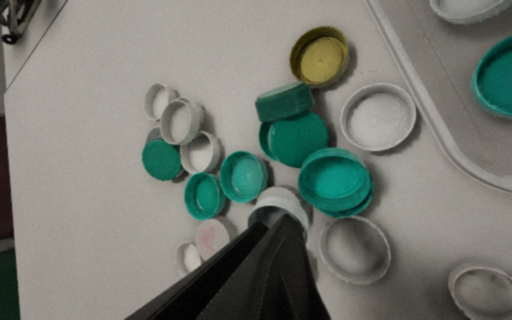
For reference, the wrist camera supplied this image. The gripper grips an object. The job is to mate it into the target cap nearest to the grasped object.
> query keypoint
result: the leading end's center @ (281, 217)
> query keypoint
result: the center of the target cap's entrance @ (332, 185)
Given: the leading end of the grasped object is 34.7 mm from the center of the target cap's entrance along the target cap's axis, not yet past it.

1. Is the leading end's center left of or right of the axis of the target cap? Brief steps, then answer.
Leading end at (281, 217), target cap at (332, 185)
Gap along the axis ≈ 34.7 mm
Pushed straight in, it lands at (289, 175)
Its miss has a component of 43.8 px left
Scale that way ≈ 1.73 px/mm
Offset = 43.8 / 1.73 = 25.3 mm
Final answer: left
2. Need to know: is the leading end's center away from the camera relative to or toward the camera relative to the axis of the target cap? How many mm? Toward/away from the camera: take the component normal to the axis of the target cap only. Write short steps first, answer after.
Leading end at (281, 217), target cap at (332, 185)
Gap along the axis ≈ 34.7 mm
Pushed straight in, it lands at (289, 175)
Its miss has a component of 6.2 px toward the camera
Scale that way ≈ 1.36 px/mm
Offset = 6.2 / 1.36 = 4.6 mm
Final answer: toward, 4.6 mm
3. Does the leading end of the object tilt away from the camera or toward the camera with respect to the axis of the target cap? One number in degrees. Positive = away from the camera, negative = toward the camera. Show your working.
Leading end at (281, 217)
10 mm back along its center line: (275, 231)
If it were straight, that would be at (277, 233)
The difference has a component of 2.0 px toward the camera
At about 1.55 px/mm, that's 2.0 / 1.55 = 1.3 mm
Its back end leans asin(1.3 / 10) = 7° that way, so its leading end points away from the camera
Final answer: 7
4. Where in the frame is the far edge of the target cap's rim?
(329, 210)
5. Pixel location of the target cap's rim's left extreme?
(298, 182)
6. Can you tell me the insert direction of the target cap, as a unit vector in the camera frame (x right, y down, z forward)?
[0.23, -0.52, 0.82]
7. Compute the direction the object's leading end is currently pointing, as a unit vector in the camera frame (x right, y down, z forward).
[0.33, -0.40, 0.85]
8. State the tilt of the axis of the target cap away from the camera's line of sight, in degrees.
38 degrees
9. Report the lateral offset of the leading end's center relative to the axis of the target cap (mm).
25.7 mm
